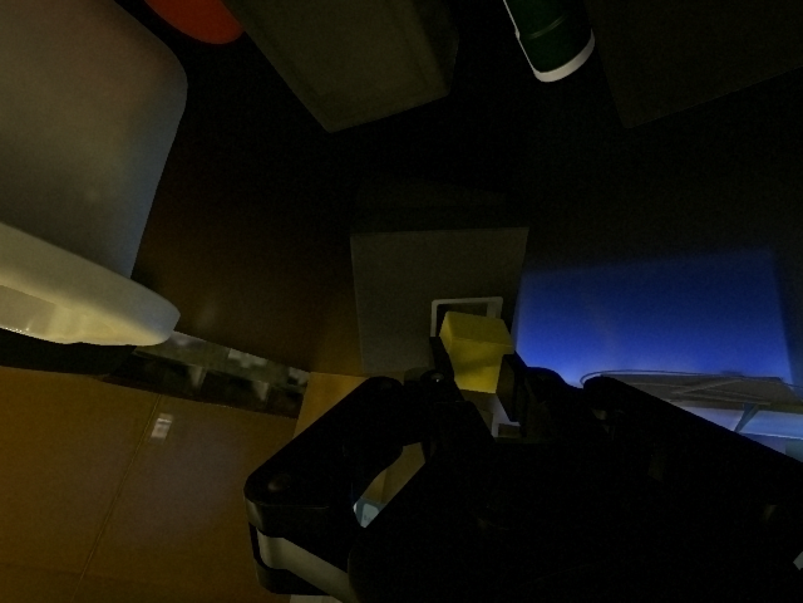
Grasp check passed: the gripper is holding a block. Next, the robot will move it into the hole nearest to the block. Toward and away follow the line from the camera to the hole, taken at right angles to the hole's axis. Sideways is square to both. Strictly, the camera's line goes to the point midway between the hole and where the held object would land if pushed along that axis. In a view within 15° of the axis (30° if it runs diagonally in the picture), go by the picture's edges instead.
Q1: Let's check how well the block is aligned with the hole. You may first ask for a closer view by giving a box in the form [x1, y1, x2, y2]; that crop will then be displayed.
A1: [390, 260, 520, 390]
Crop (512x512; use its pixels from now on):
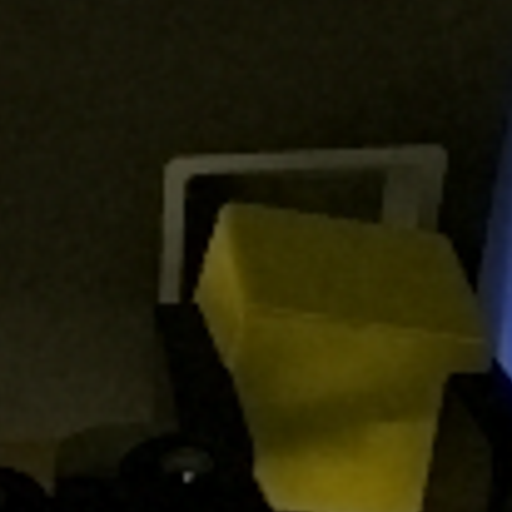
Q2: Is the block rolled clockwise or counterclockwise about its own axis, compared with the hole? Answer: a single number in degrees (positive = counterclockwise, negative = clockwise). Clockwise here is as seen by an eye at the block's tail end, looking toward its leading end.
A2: -11
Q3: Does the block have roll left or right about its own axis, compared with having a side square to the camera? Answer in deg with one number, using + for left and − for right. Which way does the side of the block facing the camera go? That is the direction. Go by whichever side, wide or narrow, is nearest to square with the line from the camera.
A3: -28
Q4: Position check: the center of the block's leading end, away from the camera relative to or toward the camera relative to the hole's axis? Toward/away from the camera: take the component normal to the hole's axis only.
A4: away
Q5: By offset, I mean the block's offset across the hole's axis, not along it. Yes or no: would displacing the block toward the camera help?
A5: Yes
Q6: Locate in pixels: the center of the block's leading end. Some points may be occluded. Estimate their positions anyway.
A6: (305, 306)
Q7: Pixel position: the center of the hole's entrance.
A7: (297, 265)
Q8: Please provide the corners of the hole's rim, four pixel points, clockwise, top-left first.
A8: (185, 174), (426, 162), (398, 348), (177, 360)
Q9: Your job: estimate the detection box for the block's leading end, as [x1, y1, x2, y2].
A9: [167, 195, 451, 407]
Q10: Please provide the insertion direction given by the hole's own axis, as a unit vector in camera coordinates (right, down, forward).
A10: [-0.06, -0.52, 0.85]
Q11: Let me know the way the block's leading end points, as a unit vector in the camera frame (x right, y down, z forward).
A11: [-0.01, -0.51, 0.86]
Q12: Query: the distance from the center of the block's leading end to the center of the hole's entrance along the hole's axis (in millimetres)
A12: 4 mm
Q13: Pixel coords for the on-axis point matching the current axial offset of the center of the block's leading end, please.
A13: (305, 287)
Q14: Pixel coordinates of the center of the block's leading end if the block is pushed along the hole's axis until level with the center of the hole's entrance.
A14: (297, 284)
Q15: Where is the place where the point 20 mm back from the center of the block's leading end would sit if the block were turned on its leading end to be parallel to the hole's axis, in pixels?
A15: (345, 417)
